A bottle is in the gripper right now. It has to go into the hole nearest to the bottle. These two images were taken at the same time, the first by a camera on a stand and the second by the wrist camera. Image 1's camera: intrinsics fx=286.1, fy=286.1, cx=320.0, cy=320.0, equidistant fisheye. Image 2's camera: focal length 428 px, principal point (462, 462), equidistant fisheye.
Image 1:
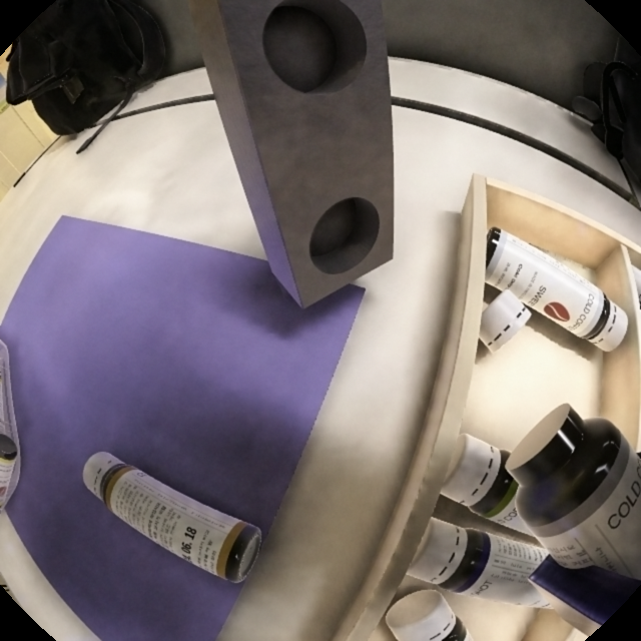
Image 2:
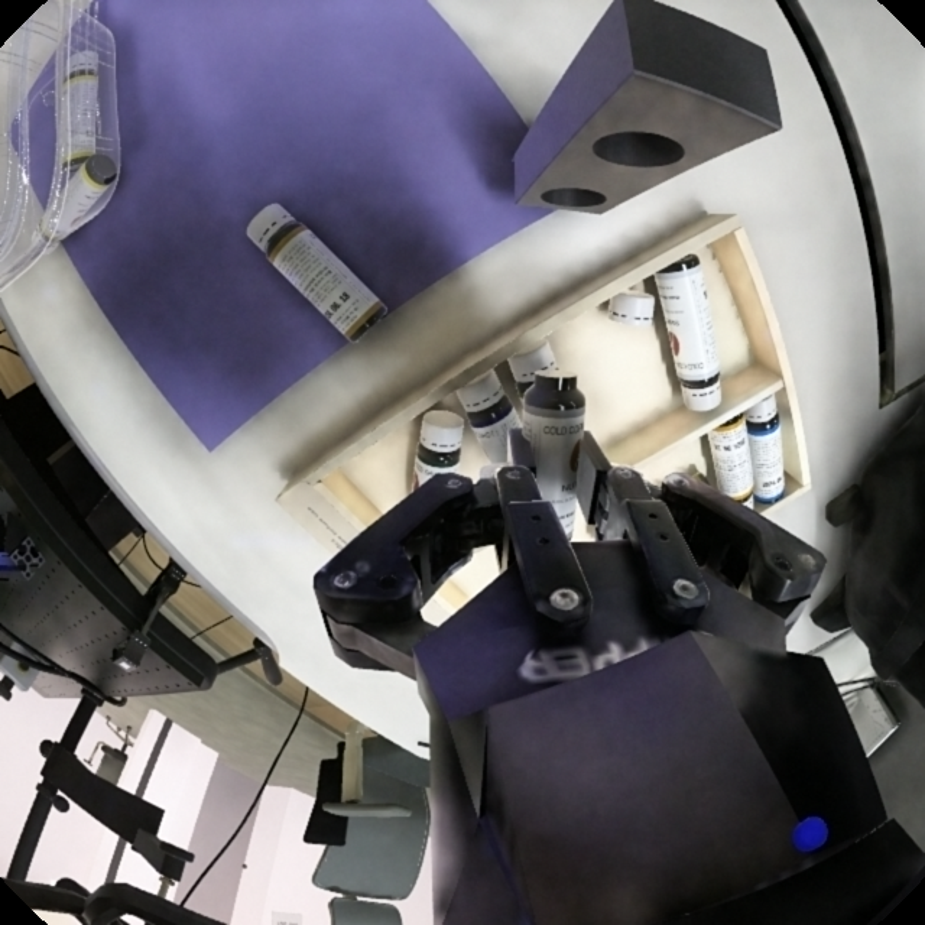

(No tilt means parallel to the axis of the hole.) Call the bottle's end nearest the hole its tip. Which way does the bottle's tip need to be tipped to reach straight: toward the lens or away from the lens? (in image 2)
Away from the lens, by 4°.

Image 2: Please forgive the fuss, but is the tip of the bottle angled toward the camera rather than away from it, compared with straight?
Yes

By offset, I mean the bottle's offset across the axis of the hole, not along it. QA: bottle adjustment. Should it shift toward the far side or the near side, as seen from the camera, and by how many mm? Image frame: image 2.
Far side, 2.7 mm

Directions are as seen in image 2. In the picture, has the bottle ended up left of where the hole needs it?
Yes

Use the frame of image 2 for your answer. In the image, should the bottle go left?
No
